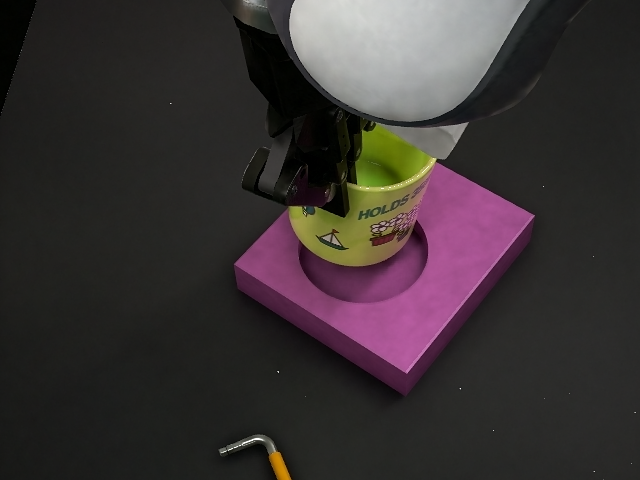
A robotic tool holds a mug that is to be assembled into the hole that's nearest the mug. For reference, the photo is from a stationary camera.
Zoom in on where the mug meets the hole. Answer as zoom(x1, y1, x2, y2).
zoom(240, 40, 520, 320)
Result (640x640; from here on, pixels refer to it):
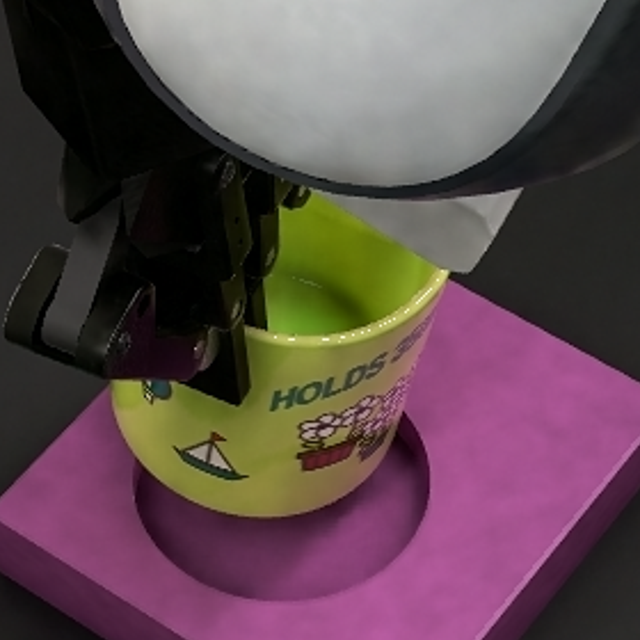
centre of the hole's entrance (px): x=281, y=476
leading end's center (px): x=254, y=391
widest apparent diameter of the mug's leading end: 289 px
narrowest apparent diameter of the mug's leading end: 246 px
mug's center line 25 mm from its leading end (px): x=265, y=346
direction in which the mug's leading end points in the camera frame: [-0.09, 0.49, 0.87]
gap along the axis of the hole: 10.3 mm
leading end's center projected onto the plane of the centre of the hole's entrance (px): x=255, y=413
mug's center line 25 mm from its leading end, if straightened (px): x=254, y=338
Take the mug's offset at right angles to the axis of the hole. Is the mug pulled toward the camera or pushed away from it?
pushed
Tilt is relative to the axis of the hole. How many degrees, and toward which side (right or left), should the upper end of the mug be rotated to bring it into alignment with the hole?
7° to the left
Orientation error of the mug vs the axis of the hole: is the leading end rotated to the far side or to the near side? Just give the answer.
far side
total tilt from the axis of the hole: 10 degrees
